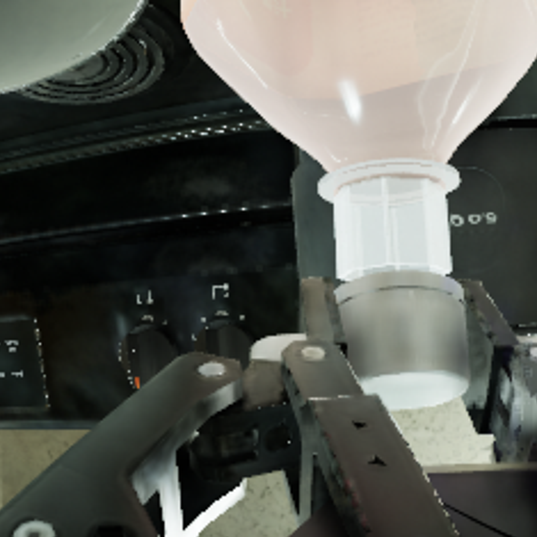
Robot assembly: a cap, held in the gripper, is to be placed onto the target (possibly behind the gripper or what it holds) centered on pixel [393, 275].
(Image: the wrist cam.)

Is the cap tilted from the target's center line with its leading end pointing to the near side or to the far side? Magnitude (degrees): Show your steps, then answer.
If it were straight, the cap would be seen about 81° from end-on
It's seen about 65° from end-on
Its tail end leans 81 - 65 = 16° to the near side, so its leading end points to the far side
Final answer: 16° to the far side
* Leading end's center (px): (395, 297)
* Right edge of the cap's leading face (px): (463, 292)
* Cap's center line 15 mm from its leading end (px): (400, 357)
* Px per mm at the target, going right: 4.3
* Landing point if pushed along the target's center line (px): (394, 277)
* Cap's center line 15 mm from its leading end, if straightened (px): (399, 361)
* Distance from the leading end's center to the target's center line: 2.8 mm
